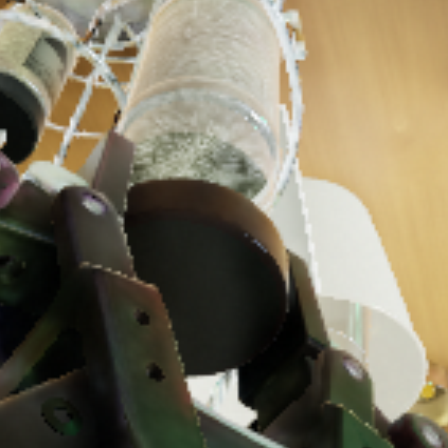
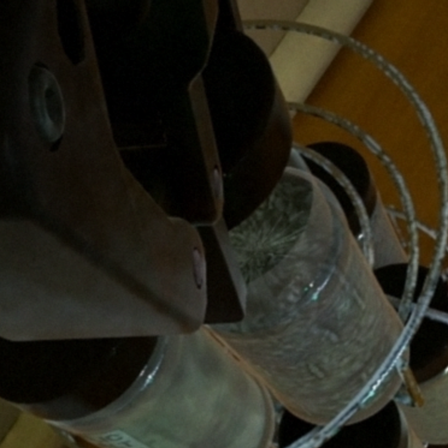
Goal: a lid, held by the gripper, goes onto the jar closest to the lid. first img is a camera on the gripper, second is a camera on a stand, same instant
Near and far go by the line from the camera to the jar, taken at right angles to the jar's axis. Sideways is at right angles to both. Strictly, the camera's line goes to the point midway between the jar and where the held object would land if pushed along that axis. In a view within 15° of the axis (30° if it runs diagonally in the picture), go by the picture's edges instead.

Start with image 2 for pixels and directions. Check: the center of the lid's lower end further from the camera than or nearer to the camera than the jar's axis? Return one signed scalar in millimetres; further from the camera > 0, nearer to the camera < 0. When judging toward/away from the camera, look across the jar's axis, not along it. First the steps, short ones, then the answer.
Image 2: leading end at [182, 156], jar at [250, 243]
Image 1: leading end at [183, 264], jar at [194, 168]
Let g be the gap along the axis, d the offset away from image 2's camera, and s the offset to the right in image 2
s ≈ -0.3 mm
In image 2 it looks 21.5 mm out along the axis: 0.61 g + 0.79 d = 21.5
In image 1 it looks 1.0 mm across the axis (right is positive): -1.0 d - 0.08 s = 1.0
Solving: g = 36.5 mm, d = -1.0 mm
Answer: -1.0
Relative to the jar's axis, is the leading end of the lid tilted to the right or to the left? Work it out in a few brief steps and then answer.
Leading end at [182, 156]
10 mm back along its center line: [161, 121]
If it were straight, that would be at [158, 124]
The difference has a component of 4.4 px to the right
At about 5.46 px/mm, that's 4.4 / 5.46 = 0.8 mm
Its tail end leans asin(0.8 / 10) = 5° that way, so its leading end points to the left
Answer: Left
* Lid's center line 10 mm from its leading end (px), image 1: [178, 294]
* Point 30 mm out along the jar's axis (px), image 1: [182, 244]
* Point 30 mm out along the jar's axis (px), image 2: [195, 170]
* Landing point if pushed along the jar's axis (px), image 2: [251, 246]
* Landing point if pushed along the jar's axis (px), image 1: [198, 169]
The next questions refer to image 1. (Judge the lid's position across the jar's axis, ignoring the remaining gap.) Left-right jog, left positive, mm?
1.0 mm
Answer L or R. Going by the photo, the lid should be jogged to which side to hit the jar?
L
